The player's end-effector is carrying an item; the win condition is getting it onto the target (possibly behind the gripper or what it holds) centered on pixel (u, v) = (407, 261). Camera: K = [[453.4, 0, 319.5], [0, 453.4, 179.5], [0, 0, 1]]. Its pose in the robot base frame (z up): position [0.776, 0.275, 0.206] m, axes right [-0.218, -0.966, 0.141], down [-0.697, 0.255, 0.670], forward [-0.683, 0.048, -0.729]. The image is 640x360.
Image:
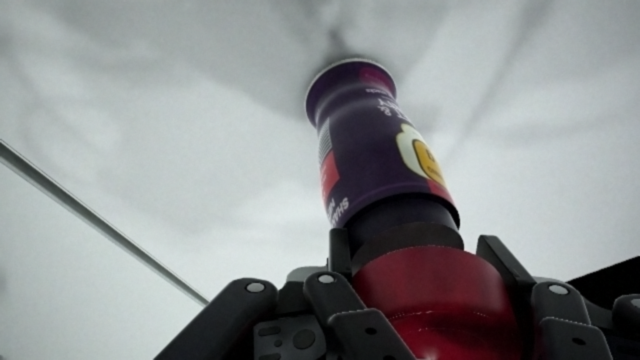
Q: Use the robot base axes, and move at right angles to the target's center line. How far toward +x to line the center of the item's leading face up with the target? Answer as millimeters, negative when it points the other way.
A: -5.9
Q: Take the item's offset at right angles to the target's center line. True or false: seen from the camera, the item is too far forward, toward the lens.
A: True
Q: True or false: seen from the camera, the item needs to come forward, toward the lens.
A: False
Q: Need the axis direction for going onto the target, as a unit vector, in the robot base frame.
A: [0.00, 0.00, -1.00]
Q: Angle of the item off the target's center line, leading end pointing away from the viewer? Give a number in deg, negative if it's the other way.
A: 8.1
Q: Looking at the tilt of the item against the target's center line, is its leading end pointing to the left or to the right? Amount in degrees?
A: 8.1° right
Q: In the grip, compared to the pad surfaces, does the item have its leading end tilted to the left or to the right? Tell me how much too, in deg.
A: 0.3° left
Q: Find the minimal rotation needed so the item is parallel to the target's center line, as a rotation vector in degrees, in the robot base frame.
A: [9, -7, 0]
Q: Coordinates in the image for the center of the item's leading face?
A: (422, 300)
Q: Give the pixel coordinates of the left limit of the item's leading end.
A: (347, 314)
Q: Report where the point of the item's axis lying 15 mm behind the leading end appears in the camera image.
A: (429, 342)
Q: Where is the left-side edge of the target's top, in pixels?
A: (351, 279)
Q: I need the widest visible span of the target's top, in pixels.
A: 117
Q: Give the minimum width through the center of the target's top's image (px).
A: 67
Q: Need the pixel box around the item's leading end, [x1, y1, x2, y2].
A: [343, 245, 504, 345]
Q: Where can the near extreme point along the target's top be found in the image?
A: (394, 226)
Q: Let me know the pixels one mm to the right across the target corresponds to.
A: 2.8
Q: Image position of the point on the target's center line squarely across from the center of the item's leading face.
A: (423, 309)
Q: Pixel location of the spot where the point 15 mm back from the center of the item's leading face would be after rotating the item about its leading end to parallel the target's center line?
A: (437, 344)
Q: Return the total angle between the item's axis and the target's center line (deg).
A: 11.5
